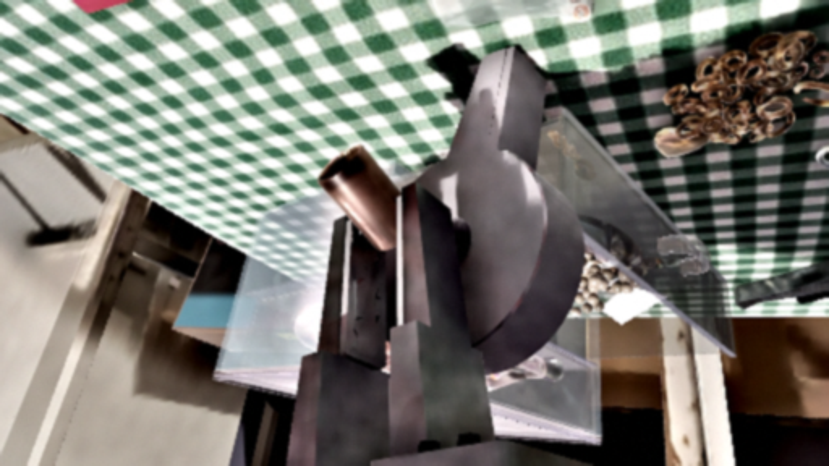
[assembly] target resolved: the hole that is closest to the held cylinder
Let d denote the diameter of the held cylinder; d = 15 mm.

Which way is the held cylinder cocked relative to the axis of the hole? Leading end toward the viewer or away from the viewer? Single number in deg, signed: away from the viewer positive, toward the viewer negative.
-13
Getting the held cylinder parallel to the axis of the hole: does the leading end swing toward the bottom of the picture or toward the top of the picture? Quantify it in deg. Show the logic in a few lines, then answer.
Leading end at [398, 232]
20 mm back along its center line: [353, 179]
If it were straight, that would be at [343, 202]
The difference has a component of 25.5 px toward the top of the picture
At about 3.92 px/mm, that's 25.5 / 3.92 = 6.5 mm
Its back end leans asin(6.5 / 20) = 19° that way, so its leading end points toward the bottom of the picture
Answer: 19° up
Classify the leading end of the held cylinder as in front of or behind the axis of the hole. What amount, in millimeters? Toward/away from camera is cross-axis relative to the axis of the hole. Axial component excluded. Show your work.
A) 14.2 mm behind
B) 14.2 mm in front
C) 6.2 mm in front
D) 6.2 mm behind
Leading end at [398, 232], hole at [445, 246]
Gap along the axis ≈ 12.0 mm
Pushed straight in, it lands at [427, 248]
Its miss has a component of 14.5 px away from the viewer
Scale that way ≈ 2.35 px/mm
Offset = 14.5 / 2.35 = 6.2 mm
Answer: D
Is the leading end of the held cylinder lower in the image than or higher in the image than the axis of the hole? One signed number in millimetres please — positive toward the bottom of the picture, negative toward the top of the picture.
+2.9
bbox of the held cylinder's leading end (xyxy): [377, 213, 421, 252]
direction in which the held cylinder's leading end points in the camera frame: [0.58, 0.70, 0.42]
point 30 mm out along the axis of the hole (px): [366, 202]
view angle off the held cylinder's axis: 66°
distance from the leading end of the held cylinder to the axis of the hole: 6.8 mm
